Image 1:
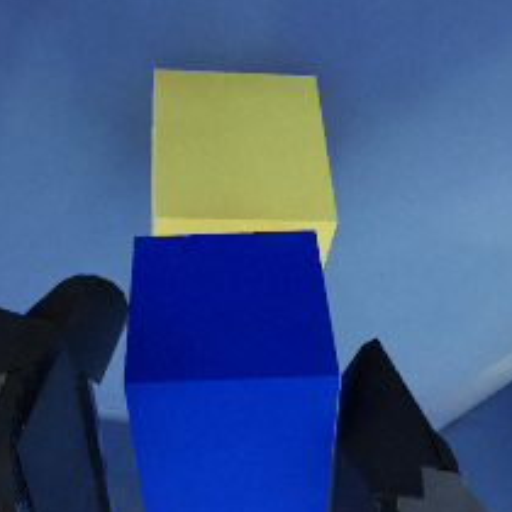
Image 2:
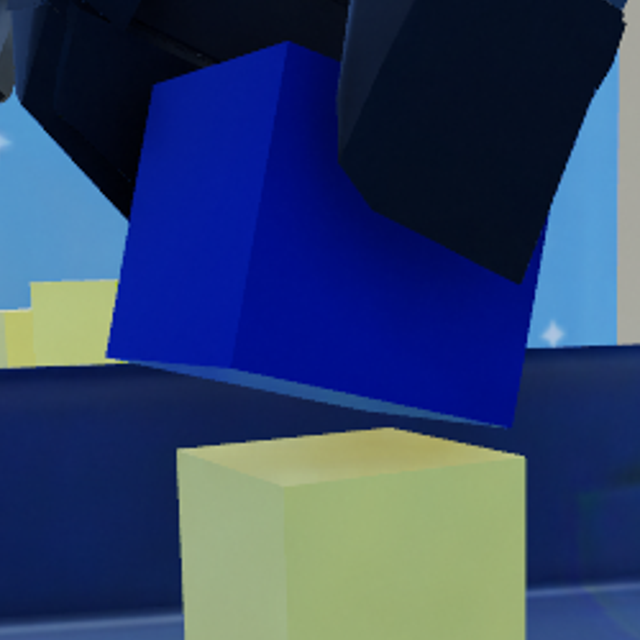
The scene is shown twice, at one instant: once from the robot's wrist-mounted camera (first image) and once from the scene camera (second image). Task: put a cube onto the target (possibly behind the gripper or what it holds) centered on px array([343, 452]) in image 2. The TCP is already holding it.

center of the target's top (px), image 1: [238, 275]
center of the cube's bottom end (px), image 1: [227, 320]
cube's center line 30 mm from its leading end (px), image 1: [234, 466]
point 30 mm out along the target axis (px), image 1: [248, 441]
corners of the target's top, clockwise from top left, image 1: [155, 217], [339, 221], [306, 323], [152, 321]
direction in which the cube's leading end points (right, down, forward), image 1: [-0.03, -0.72, 0.69]
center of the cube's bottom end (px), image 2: [307, 392]
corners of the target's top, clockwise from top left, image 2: [173, 449], [389, 428], [527, 455], [282, 484]
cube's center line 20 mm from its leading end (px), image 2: [339, 210]
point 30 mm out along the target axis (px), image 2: [336, 169]
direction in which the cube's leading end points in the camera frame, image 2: [-0.17, 0.98, -0.01]
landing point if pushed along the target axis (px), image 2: [309, 453]
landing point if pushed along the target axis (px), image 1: [226, 287]
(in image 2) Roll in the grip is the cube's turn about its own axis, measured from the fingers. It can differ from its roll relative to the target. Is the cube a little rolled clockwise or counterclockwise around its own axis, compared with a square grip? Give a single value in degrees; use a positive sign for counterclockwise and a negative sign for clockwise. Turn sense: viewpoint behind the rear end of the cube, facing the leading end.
0
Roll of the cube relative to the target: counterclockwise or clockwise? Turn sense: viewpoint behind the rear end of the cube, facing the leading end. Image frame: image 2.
counterclockwise
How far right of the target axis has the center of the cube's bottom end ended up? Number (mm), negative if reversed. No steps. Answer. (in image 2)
-4
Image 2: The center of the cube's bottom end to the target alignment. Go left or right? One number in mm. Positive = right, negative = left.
4
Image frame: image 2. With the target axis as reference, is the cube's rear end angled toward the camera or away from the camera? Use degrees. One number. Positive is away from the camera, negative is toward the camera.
9
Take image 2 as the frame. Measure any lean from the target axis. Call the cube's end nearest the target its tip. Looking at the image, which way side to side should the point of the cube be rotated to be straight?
Right
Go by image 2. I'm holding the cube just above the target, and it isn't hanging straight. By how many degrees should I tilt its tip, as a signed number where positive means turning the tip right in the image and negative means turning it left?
12°
